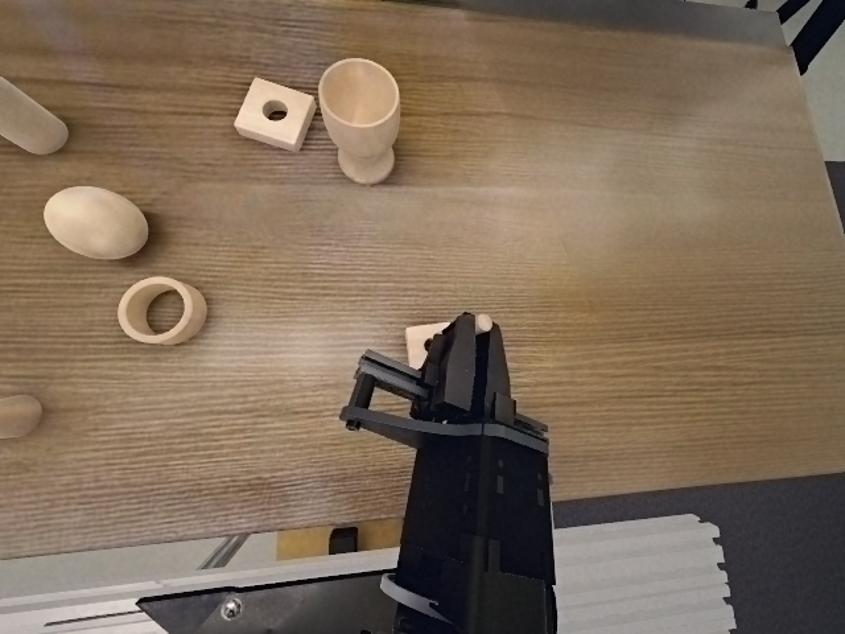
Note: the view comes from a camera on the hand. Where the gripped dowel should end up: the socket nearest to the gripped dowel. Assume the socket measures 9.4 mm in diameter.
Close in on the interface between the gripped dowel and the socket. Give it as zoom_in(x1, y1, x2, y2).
zoom_in(350, 280, 490, 420)
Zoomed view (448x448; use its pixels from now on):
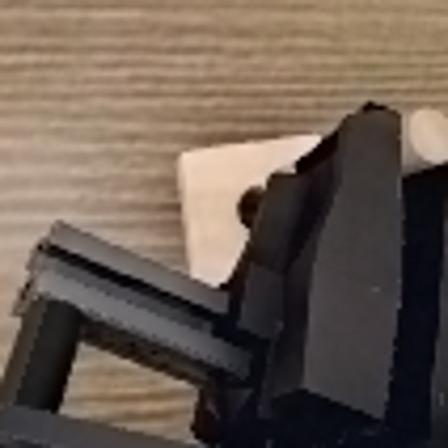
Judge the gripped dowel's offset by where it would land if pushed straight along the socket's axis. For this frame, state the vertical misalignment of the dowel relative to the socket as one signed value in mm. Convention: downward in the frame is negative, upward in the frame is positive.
+4 mm
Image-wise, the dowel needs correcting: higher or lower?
Lower
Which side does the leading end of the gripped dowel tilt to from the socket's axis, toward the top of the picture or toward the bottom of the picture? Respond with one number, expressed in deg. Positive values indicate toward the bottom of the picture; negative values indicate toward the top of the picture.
6
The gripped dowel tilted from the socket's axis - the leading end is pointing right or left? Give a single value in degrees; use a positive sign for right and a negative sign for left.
-18
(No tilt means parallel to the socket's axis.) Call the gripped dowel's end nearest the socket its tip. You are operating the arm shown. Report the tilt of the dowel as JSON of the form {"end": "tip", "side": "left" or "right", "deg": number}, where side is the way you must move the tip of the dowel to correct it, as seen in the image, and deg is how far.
{"end": "tip", "side": "right", "deg": 18}
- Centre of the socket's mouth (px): [261, 209]
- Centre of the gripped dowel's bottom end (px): [282, 190]
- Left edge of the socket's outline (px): [237, 209]
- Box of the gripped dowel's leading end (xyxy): [262, 168, 301, 212]
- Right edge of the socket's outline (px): [285, 209]
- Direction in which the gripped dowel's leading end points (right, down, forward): [-0.42, 0.25, 0.87]
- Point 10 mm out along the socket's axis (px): [269, 206]
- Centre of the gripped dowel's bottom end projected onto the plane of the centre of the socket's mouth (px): [278, 192]
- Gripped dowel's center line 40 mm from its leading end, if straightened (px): [324, 170]
